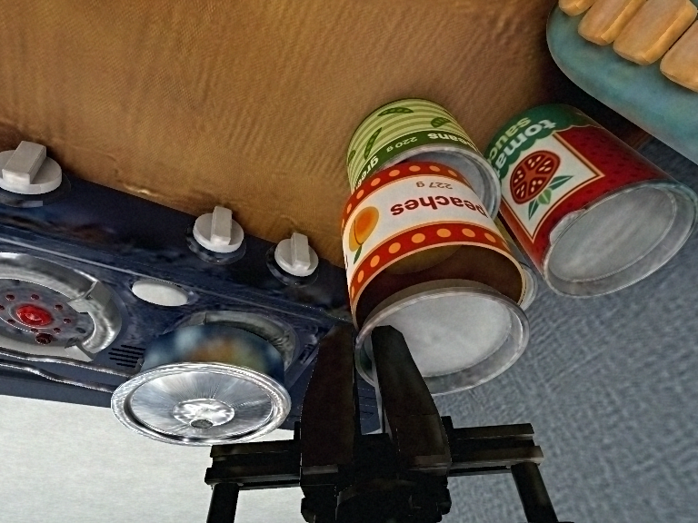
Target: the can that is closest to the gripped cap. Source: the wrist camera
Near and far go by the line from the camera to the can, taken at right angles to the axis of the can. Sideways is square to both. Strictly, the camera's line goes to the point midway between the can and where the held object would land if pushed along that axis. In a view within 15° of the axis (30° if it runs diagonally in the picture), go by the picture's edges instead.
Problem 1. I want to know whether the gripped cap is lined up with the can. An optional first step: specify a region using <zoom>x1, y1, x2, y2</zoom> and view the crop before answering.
<zoom>280, 190, 610, 520</zoom>
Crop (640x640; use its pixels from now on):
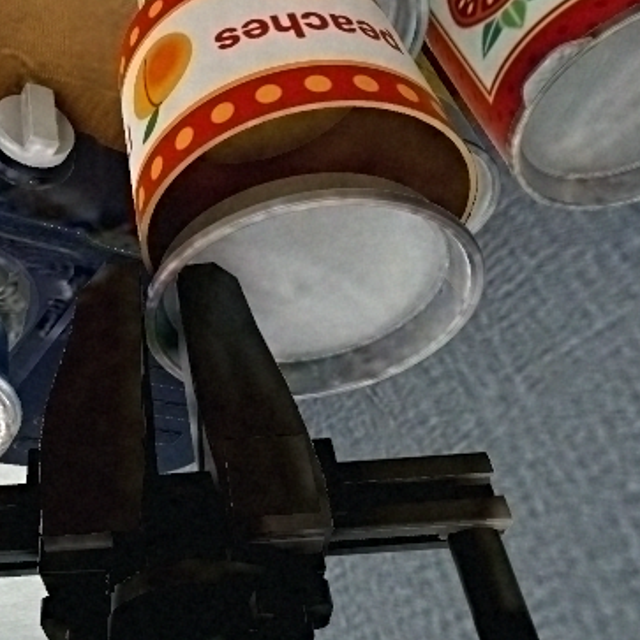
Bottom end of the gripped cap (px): (301, 276)
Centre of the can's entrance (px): (306, 226)
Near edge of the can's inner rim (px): (271, 115)
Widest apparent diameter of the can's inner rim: 330 px
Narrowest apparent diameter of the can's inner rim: 202 px
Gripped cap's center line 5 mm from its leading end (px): (307, 296)
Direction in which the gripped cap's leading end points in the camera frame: [-0.06, -0.67, 0.74]
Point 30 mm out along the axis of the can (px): (355, 364)
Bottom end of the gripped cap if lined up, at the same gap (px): (309, 235)
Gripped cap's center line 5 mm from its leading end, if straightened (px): (308, 296)
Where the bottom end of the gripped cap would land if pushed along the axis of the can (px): (298, 267)
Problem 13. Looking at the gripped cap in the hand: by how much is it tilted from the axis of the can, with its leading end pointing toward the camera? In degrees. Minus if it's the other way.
-2
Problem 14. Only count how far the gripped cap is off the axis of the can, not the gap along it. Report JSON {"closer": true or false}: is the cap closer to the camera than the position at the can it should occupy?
{"closer": false}
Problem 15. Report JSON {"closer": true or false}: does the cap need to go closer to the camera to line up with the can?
{"closer": true}
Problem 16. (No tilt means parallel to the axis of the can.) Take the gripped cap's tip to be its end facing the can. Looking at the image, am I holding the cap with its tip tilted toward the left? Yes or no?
No
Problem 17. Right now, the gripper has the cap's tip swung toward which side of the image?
Right
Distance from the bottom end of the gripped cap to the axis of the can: 13 mm
